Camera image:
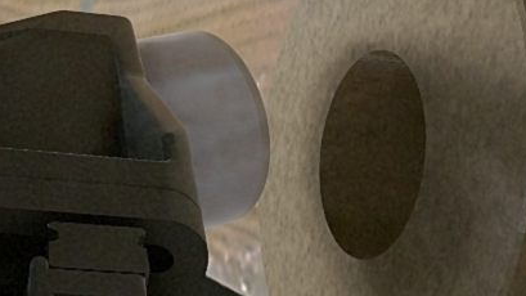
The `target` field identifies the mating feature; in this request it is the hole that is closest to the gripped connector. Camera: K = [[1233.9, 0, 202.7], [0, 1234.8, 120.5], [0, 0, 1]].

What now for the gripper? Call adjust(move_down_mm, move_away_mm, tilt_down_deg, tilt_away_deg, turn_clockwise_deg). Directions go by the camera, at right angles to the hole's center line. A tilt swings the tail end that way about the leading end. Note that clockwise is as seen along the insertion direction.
adjust(1.7, -15.8, -16, 14, 0)
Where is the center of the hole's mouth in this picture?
(368, 154)
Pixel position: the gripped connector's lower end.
(211, 126)
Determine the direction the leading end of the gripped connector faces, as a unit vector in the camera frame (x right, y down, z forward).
[0.81, -0.18, 0.56]
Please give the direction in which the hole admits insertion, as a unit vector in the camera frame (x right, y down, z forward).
[0.92, 0.11, 0.37]
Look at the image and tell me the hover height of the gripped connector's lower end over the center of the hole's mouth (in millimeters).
22.3
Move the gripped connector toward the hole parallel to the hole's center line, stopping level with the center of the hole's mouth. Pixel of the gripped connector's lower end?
(326, 139)
